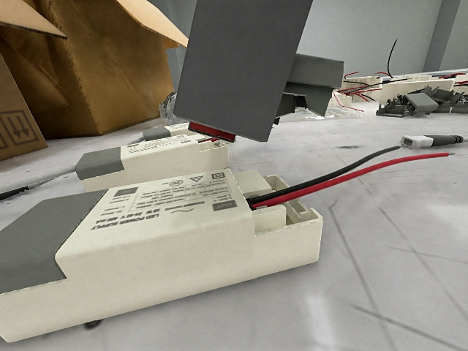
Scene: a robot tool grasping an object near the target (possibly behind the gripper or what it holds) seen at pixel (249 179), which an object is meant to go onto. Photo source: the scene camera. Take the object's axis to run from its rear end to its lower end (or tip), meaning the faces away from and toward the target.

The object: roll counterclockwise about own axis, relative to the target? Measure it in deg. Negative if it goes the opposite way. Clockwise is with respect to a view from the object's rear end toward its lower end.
-1
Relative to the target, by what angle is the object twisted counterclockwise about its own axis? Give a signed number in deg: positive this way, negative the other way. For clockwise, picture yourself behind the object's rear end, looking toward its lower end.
-1
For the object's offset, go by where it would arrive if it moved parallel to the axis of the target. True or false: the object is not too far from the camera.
False
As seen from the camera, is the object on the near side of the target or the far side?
far
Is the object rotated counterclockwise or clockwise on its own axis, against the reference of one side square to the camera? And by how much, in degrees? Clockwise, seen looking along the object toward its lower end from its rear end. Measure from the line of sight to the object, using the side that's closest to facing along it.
Counterclockwise, 22°
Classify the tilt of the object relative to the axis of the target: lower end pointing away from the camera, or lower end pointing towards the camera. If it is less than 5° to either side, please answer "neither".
Towards
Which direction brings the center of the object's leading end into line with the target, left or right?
Left
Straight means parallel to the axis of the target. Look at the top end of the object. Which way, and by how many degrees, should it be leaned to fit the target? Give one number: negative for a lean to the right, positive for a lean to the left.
+7°
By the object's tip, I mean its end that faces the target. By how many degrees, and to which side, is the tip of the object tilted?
7° to the left
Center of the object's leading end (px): [270, 121]
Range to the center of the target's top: 8.2 cm
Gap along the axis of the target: 23 mm
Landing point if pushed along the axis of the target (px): [271, 174]
